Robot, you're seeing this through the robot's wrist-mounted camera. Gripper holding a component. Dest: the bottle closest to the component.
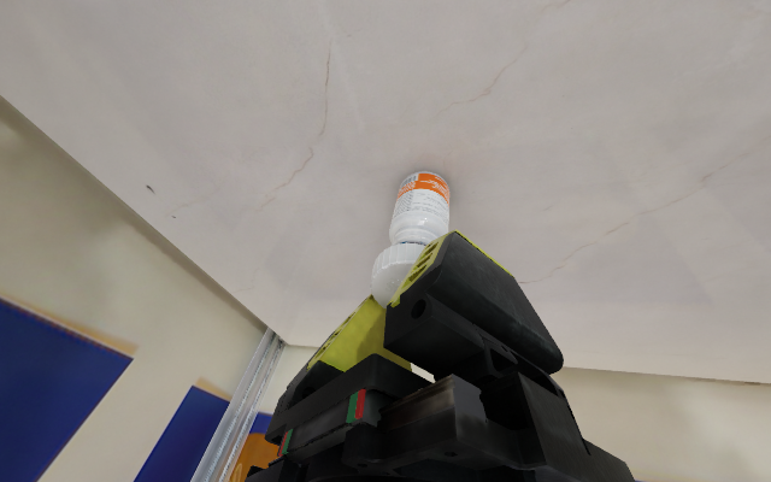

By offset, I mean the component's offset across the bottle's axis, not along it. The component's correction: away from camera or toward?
Away from the camera.
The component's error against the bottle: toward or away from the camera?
Toward
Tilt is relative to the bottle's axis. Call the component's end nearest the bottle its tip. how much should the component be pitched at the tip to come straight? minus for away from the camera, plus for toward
+11°
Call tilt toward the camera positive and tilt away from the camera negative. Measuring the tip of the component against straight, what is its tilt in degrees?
-11°
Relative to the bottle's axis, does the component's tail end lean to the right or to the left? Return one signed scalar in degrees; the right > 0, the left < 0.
4
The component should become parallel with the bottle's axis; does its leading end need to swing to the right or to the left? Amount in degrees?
4° right
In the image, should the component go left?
No
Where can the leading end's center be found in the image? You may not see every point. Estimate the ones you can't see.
(409, 271)
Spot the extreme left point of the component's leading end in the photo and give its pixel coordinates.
(373, 268)
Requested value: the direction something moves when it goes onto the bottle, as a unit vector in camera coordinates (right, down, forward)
[0.18, -0.73, 0.66]
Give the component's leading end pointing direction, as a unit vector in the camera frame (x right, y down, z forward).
[0.10, -0.59, 0.80]
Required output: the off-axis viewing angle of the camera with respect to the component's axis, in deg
43
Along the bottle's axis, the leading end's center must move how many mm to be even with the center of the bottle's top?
27 mm
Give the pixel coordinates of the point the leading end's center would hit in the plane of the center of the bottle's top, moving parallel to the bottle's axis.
(414, 238)
